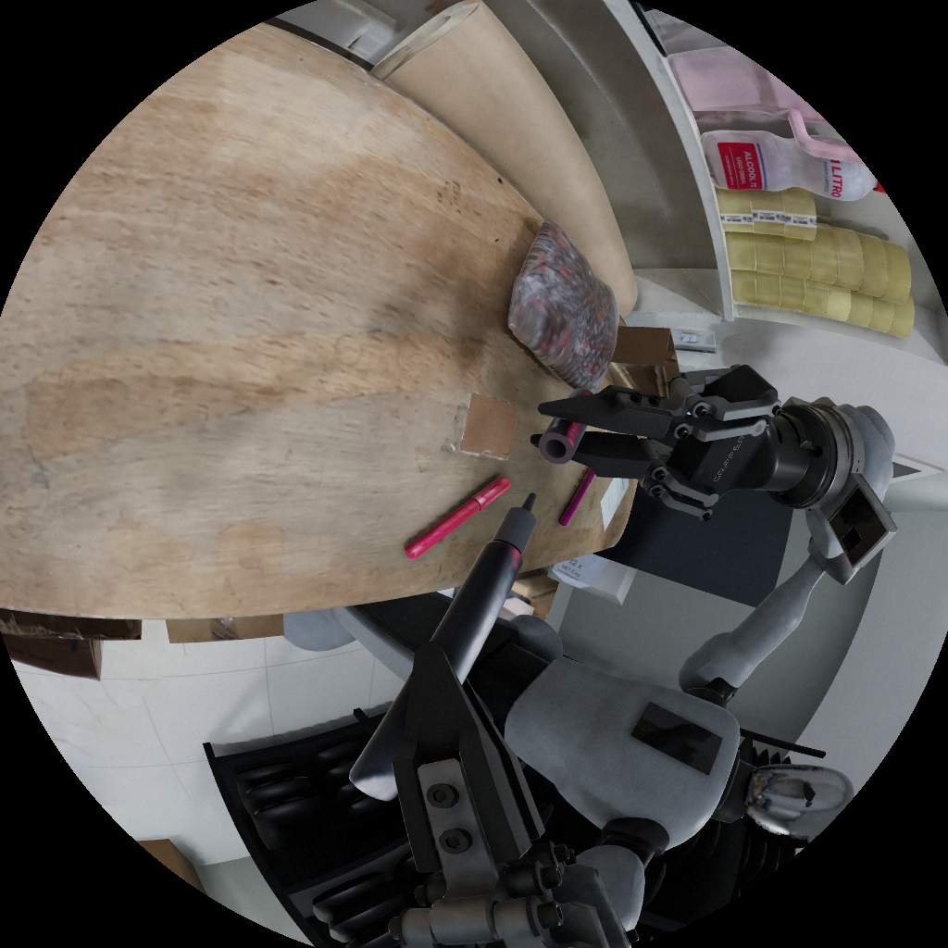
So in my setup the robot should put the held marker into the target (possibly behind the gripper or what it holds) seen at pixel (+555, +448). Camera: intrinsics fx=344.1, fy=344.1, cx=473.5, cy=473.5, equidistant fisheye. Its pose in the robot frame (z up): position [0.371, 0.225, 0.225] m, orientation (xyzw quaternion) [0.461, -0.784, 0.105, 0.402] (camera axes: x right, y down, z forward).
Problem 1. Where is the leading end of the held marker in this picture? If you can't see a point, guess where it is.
(532, 494)
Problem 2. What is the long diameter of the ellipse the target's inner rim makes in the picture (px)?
22 px
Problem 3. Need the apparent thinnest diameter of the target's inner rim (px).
17 px
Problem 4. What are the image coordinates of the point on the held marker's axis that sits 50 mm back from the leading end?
(476, 606)
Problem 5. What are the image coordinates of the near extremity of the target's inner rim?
(560, 441)
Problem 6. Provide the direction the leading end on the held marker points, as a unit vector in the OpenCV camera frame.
[0.44, -0.65, 0.62]
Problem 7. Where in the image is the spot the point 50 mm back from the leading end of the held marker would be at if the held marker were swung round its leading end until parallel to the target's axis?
(469, 598)
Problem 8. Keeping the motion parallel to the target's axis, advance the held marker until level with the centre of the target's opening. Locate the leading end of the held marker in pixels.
(550, 464)
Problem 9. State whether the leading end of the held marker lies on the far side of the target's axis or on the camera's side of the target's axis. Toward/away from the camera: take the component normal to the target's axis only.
far side
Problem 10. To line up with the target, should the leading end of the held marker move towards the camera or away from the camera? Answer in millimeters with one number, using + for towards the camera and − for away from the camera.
9
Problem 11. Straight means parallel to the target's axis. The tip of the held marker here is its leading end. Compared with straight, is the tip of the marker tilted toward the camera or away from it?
The tip is tilted 4° toward the camera.
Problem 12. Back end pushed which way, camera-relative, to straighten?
Toward the camera.
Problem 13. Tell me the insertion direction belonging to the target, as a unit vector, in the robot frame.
[0.00, -0.98, -0.20]
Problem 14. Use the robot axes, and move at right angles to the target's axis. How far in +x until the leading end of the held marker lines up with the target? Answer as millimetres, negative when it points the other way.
8
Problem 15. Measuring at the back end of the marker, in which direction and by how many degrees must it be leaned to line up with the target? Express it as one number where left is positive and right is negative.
+4°
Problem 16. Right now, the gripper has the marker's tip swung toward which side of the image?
Left
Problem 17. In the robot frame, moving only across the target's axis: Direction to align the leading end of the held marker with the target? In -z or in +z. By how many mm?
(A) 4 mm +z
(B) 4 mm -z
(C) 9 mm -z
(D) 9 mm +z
A
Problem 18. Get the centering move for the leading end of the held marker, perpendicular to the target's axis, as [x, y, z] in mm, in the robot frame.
[8.3, -0.7, 3.6]
